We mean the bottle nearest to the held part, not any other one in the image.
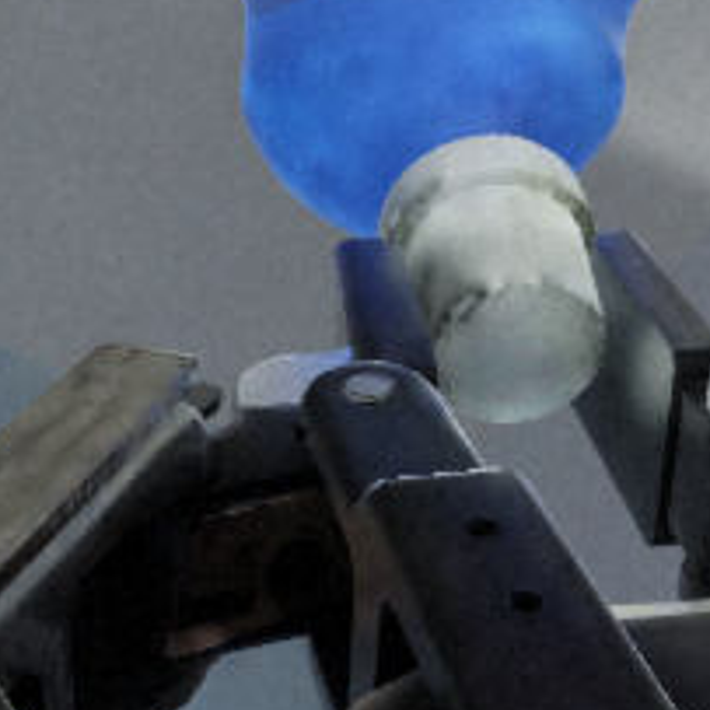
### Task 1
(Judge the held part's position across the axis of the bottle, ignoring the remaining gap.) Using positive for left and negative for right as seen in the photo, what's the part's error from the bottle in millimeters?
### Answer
-5.6 mm

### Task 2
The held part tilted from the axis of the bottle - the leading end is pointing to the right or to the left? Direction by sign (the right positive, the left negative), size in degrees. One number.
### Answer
-10

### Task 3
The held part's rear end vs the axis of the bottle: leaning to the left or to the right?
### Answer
right

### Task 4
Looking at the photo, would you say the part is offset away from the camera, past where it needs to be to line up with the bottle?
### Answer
No

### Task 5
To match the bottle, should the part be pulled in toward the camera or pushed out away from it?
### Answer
Pushed out

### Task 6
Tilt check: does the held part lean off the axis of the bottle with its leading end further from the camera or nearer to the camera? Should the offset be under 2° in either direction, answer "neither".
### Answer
further

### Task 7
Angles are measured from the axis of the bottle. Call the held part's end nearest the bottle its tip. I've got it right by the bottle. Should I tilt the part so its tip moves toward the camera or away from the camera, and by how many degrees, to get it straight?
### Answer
Tip toward the camera, 15°

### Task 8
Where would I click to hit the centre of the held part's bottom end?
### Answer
(482, 225)

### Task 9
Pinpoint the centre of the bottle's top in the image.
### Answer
(438, 199)

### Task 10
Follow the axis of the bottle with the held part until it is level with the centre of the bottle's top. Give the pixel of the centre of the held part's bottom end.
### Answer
(484, 179)
